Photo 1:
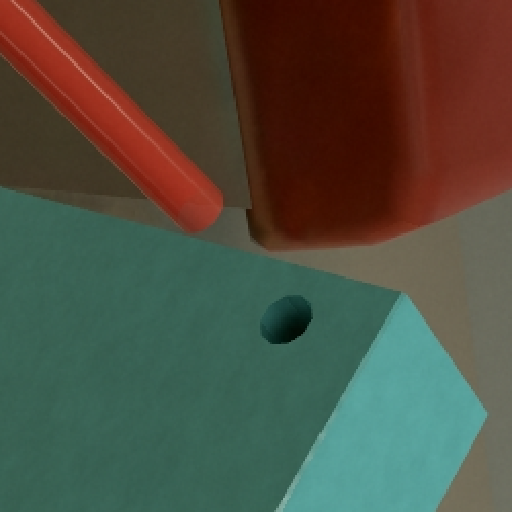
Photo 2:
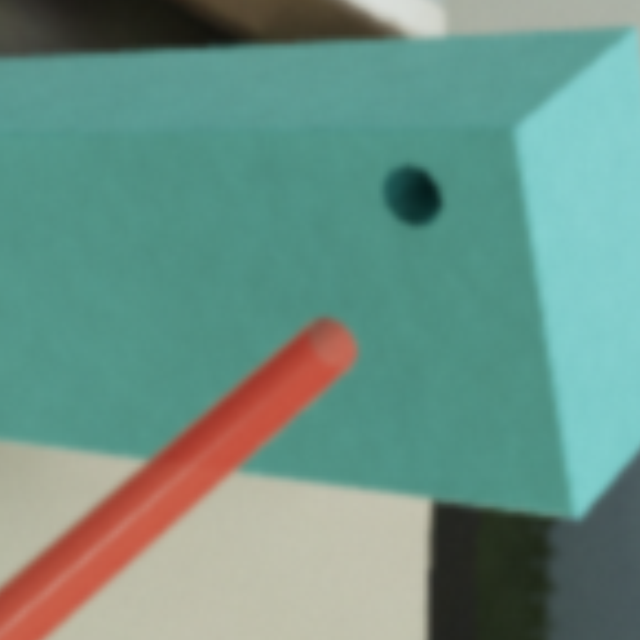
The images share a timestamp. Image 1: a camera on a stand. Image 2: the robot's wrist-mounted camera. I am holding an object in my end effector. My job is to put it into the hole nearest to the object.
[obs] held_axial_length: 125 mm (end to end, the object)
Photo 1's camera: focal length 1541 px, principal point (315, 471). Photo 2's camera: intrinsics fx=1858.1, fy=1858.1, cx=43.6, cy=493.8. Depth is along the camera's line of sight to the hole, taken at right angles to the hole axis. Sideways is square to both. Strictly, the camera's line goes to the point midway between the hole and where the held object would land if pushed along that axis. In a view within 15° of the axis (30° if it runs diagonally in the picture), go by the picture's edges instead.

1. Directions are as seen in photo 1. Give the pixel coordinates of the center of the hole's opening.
(286, 319)

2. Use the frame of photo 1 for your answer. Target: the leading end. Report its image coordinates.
(200, 210)

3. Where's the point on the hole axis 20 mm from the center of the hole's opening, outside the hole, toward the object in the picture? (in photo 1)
(203, 217)

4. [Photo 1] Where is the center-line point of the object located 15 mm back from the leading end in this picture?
(109, 119)

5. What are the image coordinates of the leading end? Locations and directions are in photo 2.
(332, 343)

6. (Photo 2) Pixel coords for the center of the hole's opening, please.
(412, 196)

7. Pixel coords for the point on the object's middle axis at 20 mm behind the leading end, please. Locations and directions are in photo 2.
(201, 457)

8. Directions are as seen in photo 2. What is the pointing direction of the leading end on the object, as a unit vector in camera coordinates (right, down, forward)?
[0.65, -0.54, 0.53]

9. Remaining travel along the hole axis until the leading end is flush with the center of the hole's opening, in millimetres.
27.0 mm

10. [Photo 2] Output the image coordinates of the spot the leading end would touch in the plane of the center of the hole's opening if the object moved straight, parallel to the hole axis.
(470, 222)

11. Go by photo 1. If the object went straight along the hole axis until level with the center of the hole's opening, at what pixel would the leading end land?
(315, 351)

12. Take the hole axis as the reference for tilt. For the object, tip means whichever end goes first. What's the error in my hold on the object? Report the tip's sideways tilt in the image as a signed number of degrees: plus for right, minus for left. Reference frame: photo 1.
5°

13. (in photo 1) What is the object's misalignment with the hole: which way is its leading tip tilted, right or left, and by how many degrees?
Right, 5 degrees

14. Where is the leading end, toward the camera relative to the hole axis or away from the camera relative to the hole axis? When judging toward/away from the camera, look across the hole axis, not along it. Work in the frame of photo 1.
toward

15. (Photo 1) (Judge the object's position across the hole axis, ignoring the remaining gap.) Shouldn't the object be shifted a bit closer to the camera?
No

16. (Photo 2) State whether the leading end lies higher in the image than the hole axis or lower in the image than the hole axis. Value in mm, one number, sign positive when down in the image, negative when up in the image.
5.9
